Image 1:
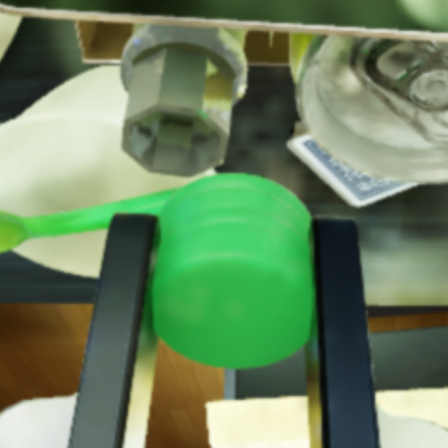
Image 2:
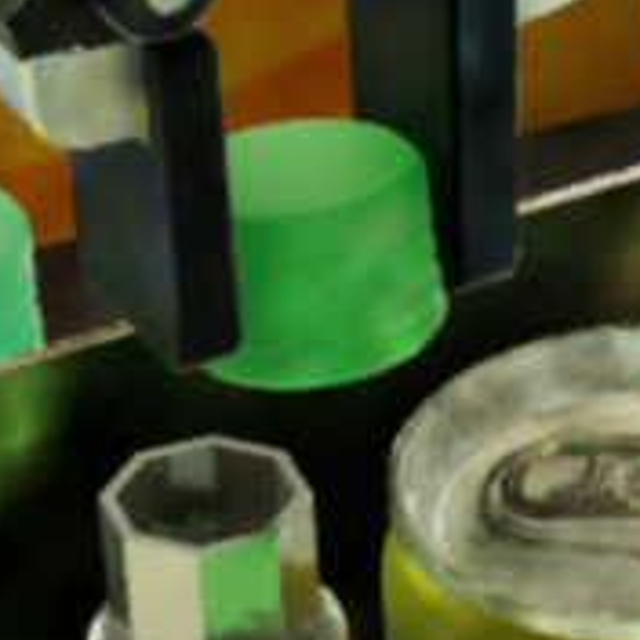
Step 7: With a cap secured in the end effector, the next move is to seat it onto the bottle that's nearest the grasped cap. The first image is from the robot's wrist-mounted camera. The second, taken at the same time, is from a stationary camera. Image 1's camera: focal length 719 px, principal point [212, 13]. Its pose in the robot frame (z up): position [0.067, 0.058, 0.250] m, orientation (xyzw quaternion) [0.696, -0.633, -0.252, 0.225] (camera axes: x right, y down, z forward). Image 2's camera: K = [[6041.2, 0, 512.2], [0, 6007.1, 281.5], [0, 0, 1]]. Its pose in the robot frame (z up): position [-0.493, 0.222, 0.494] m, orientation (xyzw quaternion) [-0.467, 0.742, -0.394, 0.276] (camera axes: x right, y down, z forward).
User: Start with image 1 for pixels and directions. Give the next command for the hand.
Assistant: Swing the cap's tail end 9° away from the camera, pivoting on its leading end. Shift the cap 1.2 cm left and 0.1 cm toward the camera. Then slide it straight on.
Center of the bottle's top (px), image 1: [174, 142]
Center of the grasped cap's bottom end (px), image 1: [235, 224]
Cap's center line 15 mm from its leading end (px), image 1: [232, 301]
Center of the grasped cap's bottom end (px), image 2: [314, 338]
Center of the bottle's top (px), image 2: [205, 495]
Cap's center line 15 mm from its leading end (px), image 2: [295, 196]
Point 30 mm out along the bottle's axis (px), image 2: [183, 234]
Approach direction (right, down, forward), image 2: [0.04, 0.84, 0.54]
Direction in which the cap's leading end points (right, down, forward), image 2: [0.11, 0.91, 0.41]
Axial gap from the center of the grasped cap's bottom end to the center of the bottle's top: 1.5 cm
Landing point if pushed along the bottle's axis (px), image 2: [323, 468]
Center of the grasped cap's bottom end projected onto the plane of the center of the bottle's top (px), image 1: [238, 153]

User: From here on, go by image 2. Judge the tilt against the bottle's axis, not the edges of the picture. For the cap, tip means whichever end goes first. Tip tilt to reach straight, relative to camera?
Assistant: 8° away from the camera.

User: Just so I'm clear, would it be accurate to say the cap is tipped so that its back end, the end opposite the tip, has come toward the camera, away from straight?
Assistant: No

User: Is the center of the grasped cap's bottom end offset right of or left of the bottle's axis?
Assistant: Right

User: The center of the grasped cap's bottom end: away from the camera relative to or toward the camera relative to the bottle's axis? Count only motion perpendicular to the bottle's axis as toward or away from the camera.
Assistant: Away

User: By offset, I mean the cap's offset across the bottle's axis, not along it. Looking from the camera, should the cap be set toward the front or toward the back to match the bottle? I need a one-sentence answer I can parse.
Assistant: It should be set toward the front.
